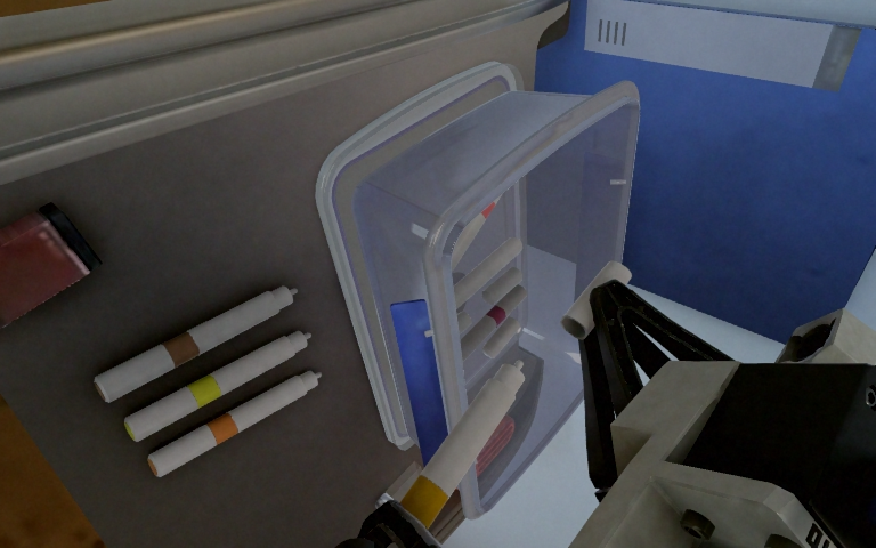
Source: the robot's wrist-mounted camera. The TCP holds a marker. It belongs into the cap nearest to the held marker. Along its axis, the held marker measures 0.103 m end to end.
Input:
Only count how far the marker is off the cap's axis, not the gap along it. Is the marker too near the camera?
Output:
Yes
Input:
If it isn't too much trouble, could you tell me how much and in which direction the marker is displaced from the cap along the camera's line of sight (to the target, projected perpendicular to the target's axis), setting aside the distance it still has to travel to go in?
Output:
2.4 mm toward the camera
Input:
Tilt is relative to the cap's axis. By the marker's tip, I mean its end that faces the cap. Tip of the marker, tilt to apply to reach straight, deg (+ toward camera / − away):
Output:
4.6°
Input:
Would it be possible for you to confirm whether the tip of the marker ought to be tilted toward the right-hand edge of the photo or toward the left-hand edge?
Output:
It ought to be tilted toward the right-hand edge.
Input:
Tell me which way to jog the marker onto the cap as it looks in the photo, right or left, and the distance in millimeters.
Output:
Right, 7.7 millimeters
